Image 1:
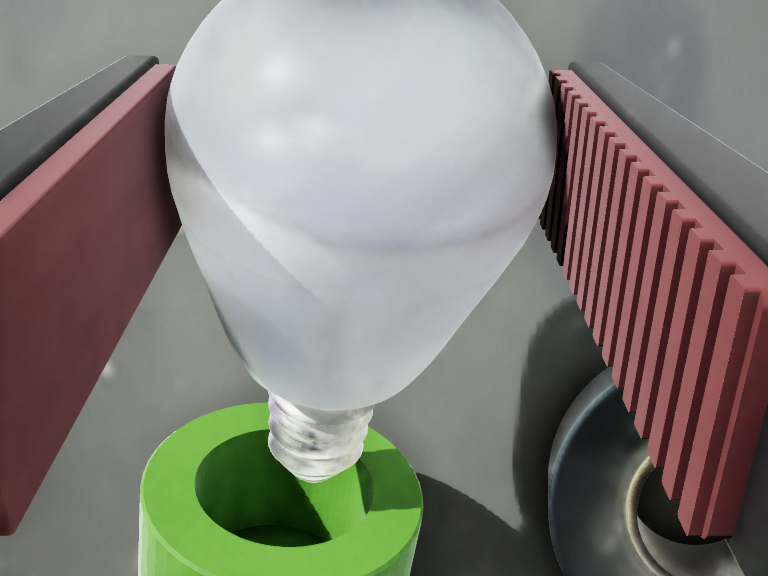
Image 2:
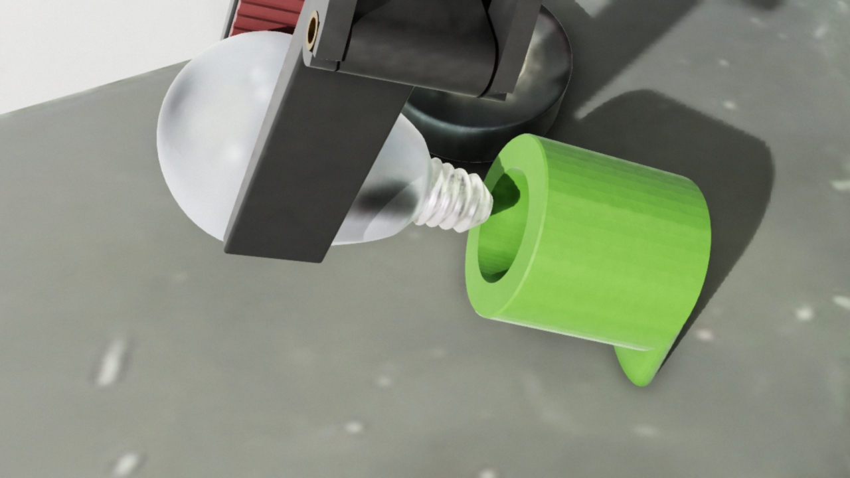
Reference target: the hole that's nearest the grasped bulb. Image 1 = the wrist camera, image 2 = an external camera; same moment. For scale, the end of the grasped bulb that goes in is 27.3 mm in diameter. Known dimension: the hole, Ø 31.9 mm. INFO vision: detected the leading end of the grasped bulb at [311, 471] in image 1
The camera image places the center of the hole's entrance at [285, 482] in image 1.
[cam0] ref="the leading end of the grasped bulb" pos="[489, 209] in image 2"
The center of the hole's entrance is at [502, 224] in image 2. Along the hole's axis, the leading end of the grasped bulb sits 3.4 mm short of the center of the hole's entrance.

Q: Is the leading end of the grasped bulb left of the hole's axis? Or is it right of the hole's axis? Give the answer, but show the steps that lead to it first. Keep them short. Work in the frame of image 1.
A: Leading end at [311, 471], hole at [285, 482]
Gap along the axis ≈ 3.4 mm
Pushed straight in, it lands at [309, 486]
Its miss has a component of 24.0 px right
Scale that way ≈ 5.62 px/mm
Offset = 24.0 / 5.62 = 4.3 mm
Answer: right
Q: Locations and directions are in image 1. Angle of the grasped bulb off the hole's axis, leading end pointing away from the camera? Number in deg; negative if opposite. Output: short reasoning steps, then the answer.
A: If it were straight, the grasped bulb would be seen about 51° from end-on
It's seen about 47° from end-on
Its tail end leans 51 - 47 = 4° toward the camera, so its leading end points away from the camera
Answer: +4
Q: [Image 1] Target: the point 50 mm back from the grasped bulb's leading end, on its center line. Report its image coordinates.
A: [347, 218]
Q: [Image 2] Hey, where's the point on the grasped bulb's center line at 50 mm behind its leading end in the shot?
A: [312, 155]
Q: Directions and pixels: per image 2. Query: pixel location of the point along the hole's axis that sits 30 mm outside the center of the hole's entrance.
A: [395, 198]
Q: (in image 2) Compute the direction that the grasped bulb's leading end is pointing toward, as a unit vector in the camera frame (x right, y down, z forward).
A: [0.90, 0.26, 0.34]
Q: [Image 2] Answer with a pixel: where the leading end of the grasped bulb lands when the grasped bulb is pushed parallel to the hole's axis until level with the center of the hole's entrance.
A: [501, 212]
